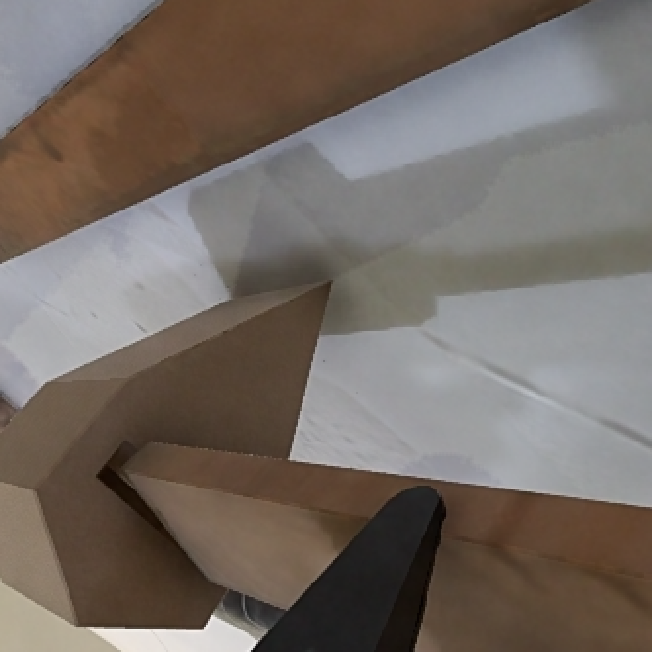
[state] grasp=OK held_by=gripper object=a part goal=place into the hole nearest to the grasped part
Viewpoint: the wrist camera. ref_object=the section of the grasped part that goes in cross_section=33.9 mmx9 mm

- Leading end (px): [177, 512]
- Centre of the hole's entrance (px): [166, 507]
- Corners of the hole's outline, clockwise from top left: [125, 438], [230, 534], [205, 571], [95, 476]
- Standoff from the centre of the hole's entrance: 3 mm
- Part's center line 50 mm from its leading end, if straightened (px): [318, 544]
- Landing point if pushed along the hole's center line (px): [171, 510]

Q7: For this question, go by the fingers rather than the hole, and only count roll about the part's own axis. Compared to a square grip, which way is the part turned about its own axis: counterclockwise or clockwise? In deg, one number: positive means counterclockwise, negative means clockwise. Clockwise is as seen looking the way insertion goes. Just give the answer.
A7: -9

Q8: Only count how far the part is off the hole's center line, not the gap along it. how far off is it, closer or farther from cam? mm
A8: farther, 2 mm

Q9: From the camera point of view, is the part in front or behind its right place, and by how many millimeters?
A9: Behind, 2 mm

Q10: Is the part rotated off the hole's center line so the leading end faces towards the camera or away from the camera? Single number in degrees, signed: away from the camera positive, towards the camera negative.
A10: -1

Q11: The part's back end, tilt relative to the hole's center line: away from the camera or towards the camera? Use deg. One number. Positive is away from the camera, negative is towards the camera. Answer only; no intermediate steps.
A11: 1

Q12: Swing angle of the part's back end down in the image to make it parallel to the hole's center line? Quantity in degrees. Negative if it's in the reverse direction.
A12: -1

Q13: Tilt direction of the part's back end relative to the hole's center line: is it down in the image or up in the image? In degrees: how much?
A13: Down, 1°

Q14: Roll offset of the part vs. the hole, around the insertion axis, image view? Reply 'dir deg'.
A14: cw 9

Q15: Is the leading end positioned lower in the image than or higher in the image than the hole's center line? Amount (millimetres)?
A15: 0 mm
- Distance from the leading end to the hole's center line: 2 mm
